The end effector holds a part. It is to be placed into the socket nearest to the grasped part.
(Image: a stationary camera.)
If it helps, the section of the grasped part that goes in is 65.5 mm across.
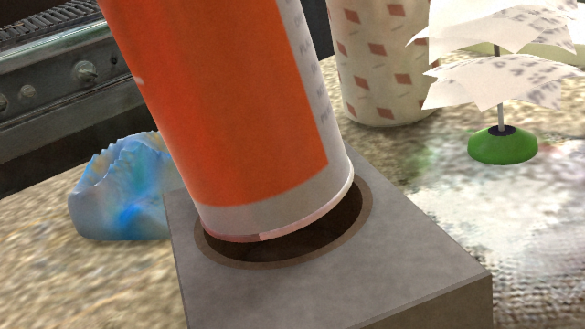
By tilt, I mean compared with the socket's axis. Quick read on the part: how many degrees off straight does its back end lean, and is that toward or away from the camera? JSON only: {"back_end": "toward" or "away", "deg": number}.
{"back_end": "away", "deg": 2}

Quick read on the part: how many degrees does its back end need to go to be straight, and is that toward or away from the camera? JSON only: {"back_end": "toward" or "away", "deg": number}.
{"back_end": "toward", "deg": 2}

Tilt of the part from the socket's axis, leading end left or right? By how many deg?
Right, 6°

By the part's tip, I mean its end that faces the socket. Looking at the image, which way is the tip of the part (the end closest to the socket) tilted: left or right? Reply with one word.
right

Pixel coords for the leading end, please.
(276, 192)

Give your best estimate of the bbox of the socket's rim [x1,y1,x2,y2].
[203, 167, 362, 262]

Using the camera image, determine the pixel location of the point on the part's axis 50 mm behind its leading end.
(233, 80)

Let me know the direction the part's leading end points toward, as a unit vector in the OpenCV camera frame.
[0.31, 0.84, 0.44]

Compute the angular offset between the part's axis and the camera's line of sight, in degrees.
62°

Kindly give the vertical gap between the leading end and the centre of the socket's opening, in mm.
7 mm

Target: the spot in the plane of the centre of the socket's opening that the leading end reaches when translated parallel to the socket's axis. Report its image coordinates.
(280, 205)

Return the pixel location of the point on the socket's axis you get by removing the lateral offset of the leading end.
(278, 195)

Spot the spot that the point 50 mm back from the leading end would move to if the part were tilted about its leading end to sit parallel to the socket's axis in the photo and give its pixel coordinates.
(247, 77)
